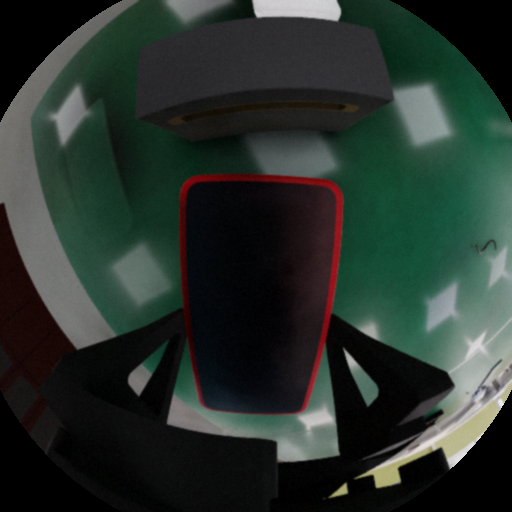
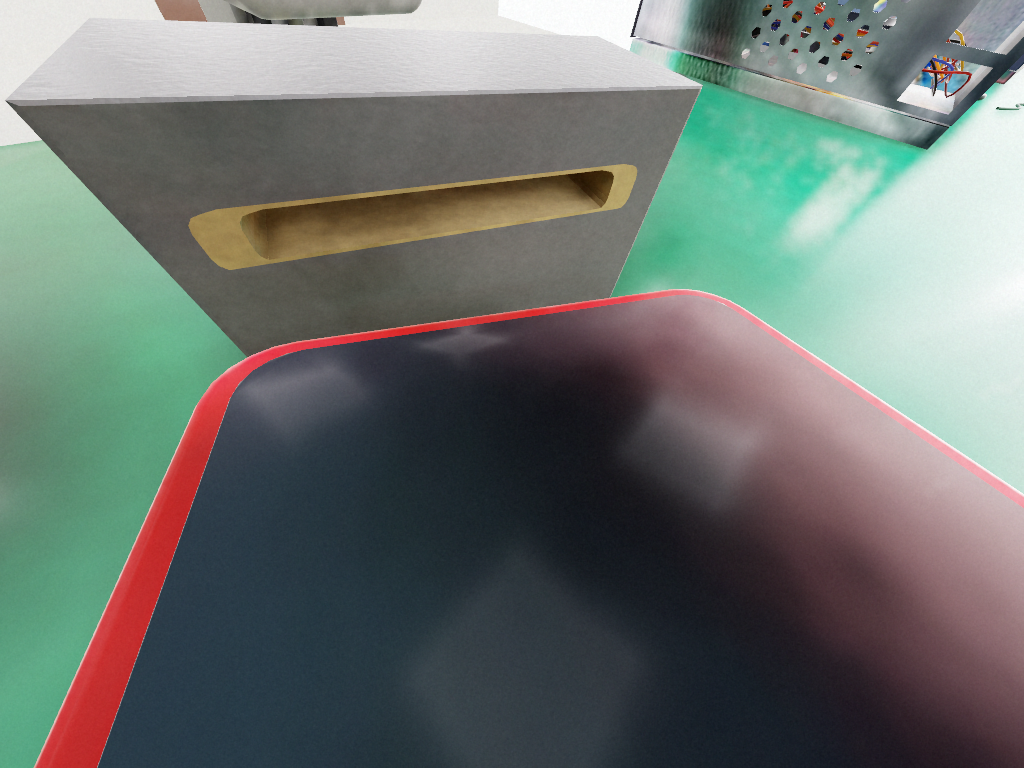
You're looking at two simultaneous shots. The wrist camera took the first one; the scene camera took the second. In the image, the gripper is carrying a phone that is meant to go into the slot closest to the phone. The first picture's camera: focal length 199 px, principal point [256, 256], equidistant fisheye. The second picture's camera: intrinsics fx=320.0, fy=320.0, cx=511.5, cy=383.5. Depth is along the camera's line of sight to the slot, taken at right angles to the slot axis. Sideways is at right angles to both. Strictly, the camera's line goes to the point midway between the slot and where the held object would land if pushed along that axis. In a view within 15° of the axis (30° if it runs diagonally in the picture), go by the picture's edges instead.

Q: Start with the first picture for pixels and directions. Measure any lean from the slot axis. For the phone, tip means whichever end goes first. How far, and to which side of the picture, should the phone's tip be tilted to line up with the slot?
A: 6.0° to the left
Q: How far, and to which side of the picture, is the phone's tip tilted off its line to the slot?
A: 6.0° to the right
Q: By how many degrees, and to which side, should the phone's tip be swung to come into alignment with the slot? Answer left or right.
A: 6.0 degrees, left
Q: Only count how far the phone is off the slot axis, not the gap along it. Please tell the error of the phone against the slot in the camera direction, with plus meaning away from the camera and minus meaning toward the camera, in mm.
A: +2 mm
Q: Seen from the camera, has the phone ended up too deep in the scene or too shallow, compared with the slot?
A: Too deep
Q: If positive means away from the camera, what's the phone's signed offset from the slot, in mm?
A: +2 mm
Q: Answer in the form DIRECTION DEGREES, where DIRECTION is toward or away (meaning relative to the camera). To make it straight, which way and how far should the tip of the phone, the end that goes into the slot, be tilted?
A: toward 10.8
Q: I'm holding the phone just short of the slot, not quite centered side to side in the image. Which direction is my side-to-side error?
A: Leftward.
